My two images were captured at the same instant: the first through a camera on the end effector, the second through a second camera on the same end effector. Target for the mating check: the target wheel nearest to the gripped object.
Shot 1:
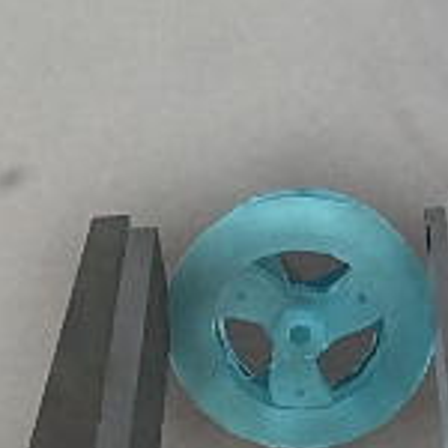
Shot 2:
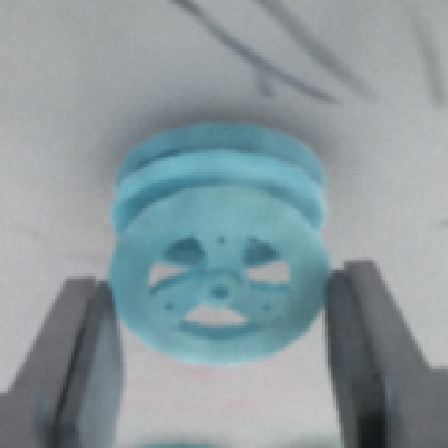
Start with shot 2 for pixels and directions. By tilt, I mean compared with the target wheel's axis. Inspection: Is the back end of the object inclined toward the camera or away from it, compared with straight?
The back end is inclined 25° toward the camera.
